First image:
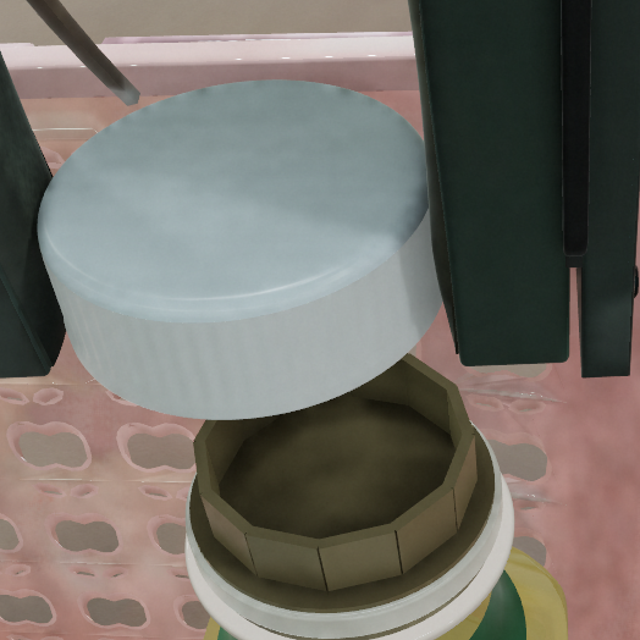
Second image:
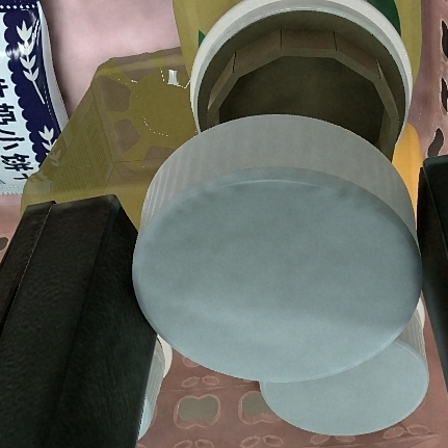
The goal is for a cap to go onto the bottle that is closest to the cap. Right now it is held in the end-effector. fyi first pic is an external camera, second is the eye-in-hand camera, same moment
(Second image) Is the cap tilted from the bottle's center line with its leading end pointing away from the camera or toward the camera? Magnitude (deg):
Toward, 1°
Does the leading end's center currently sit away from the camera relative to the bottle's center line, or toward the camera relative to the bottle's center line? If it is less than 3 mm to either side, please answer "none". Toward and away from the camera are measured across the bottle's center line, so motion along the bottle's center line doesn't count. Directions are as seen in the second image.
none
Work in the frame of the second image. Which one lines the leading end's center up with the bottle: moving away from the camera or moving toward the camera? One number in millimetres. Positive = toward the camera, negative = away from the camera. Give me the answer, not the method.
2.2
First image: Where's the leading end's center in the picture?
(258, 286)
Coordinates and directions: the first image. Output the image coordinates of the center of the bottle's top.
(332, 436)
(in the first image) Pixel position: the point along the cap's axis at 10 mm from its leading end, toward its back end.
(239, 204)
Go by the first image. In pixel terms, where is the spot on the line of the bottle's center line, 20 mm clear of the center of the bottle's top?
(306, 302)
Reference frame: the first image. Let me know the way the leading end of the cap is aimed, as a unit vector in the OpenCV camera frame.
[0.08, 0.66, 0.75]
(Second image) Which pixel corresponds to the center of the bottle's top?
(301, 138)
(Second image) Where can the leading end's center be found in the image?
(276, 232)
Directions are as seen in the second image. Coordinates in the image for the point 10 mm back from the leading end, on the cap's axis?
(275, 279)
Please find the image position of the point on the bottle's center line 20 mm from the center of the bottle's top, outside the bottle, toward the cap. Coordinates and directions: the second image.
(303, 206)
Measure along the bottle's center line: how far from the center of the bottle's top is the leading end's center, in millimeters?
23.3 mm
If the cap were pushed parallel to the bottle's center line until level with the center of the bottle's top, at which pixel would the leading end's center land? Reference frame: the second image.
(278, 149)
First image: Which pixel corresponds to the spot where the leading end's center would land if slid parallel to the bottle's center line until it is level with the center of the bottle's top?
(295, 445)
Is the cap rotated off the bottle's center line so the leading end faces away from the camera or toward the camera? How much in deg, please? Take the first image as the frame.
Away, 1°
